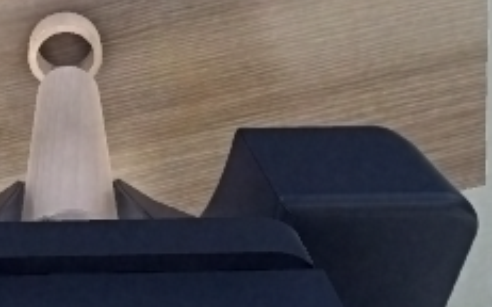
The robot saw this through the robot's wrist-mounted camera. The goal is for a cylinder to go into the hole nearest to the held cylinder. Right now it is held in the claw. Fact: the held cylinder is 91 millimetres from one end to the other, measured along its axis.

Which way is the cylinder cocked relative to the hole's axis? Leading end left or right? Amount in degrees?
1° right
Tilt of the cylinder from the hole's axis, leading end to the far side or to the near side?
Far side
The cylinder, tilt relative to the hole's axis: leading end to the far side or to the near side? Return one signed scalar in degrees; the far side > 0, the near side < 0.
10
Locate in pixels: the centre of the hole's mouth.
(65,57)
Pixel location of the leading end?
(68,95)
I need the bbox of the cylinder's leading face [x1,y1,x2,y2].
[37, 66, 98, 124]
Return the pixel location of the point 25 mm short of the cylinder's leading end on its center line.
(68,124)
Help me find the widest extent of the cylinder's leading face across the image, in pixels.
62
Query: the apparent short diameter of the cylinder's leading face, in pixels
59
